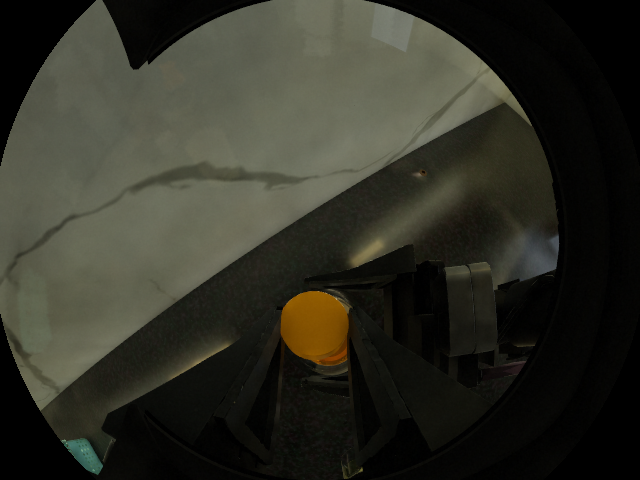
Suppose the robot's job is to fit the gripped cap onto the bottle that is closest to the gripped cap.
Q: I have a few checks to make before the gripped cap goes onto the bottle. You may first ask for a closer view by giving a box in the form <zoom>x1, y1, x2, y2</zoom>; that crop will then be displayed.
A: <zoom>250, 240, 390, 380</zoom>
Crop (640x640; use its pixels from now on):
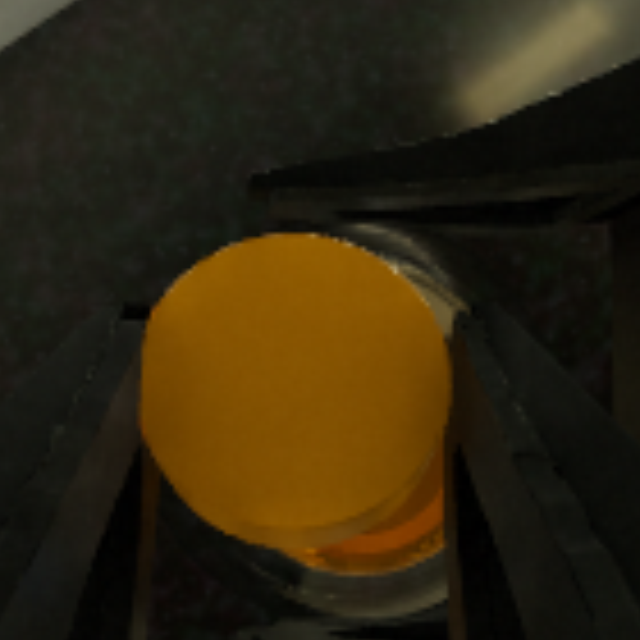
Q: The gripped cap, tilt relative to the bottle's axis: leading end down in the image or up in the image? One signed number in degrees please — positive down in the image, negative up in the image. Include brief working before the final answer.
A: Leading end at [294, 407]
10 mm back along its center line: [292, 382]
If it were straight, that would be at [290, 409]
The difference has a component of 26.7 px up in the image
At about 10.8 px/mm, that's 26.7 / 10.8 = 2.5 mm
Its back end leans asin(2.5 / 10) = 14° that way, so its leading end points down in the image
=> 14
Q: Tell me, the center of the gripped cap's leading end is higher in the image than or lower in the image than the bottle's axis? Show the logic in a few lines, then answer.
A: Leading end at [294, 407], bottle at [364, 452]
Gap along the axis ≈ 5.4 mm
Pushed straight on, it lands at [295, 406]
Its miss has a component of 46.5 px up in the image
Scale that way ≈ 9.3 px/mm
Offset = 46.5 / 9.3 = 5.0 mm
=> higher
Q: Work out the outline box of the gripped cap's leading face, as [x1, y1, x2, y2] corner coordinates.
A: [149, 273, 439, 549]
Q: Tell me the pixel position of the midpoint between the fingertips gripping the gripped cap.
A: [299, 357]
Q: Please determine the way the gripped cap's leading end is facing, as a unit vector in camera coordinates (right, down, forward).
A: [-0.01, 0.58, 0.81]
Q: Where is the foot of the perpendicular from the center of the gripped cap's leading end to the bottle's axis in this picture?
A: [366, 455]
